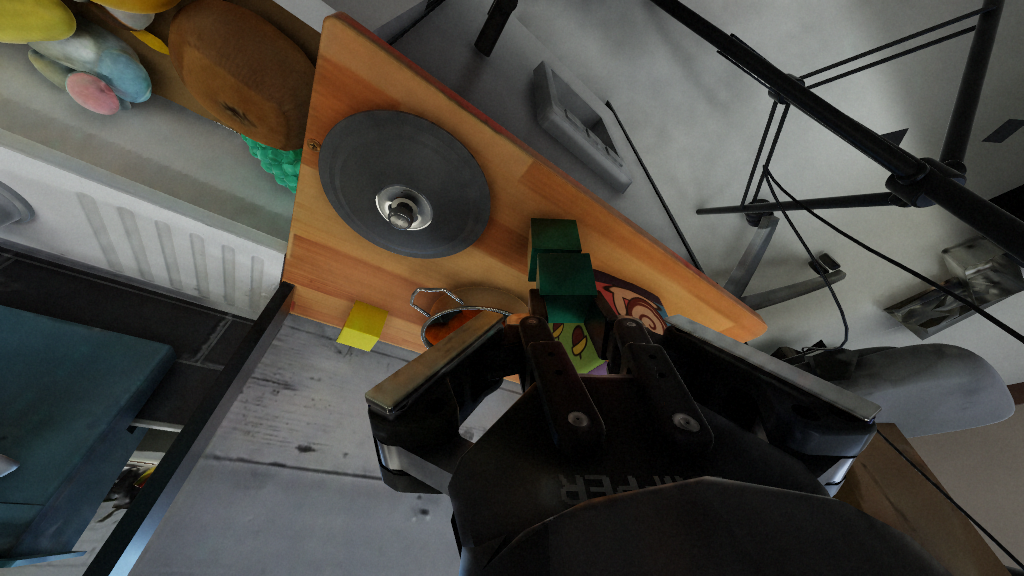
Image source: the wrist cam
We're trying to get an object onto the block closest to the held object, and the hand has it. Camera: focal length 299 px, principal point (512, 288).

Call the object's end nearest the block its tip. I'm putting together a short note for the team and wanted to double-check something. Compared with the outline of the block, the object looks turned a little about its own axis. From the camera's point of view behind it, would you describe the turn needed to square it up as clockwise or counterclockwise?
Clockwise

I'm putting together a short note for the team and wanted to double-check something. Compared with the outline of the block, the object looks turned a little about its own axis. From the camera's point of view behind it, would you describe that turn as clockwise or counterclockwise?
Counterclockwise

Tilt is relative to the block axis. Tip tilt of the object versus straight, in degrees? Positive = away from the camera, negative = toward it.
-4°

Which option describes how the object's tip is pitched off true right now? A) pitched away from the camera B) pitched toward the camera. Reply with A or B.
B

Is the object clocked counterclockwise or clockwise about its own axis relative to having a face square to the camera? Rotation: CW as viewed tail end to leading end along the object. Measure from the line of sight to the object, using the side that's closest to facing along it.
clockwise

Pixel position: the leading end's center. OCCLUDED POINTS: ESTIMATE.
(560, 269)

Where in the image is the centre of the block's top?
(553, 267)

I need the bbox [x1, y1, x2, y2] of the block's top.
[527, 248, 582, 283]

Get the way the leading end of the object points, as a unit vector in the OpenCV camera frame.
[0.01, -0.80, 0.60]

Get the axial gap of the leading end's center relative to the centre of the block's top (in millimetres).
2.7 mm

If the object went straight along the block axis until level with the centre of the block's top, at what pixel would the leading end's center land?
(560, 266)
